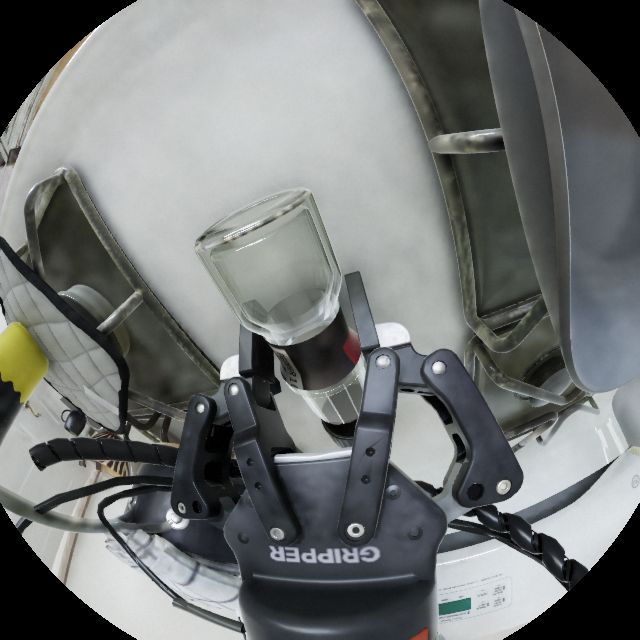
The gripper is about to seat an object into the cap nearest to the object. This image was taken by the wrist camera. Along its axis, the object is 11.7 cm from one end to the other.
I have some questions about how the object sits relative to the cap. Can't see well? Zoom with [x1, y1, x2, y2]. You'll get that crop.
[200, 180, 530, 510]
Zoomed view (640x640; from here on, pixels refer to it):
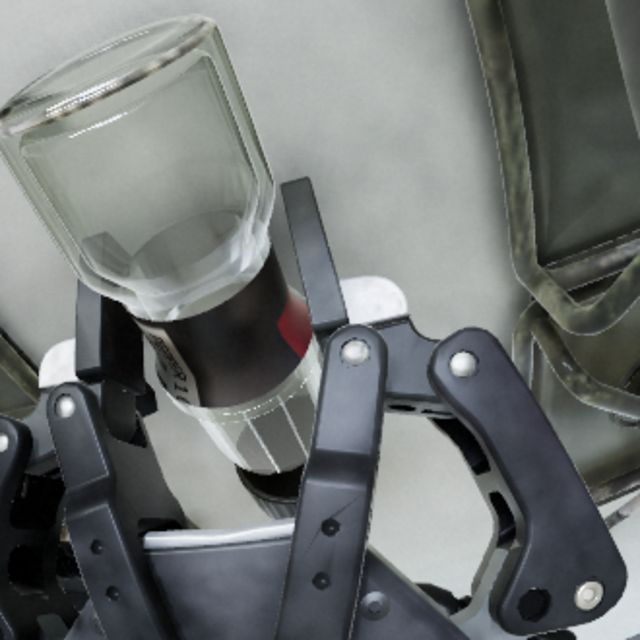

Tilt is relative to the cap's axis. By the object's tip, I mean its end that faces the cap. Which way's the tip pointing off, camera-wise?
Away from the camera.

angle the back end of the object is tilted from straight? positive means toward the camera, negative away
+3°

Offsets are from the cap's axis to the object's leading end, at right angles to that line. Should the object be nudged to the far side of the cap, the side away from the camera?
No

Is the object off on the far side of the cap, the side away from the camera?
Yes
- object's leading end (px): (275, 423)
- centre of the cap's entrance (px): (294, 445)
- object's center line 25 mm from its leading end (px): (251, 377)
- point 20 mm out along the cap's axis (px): (278, 411)
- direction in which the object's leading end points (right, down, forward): [0.33, 0.73, 0.60]
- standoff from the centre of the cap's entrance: 0.0129 m
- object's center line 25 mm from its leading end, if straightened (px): (250, 374)
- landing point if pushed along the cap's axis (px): (286, 443)
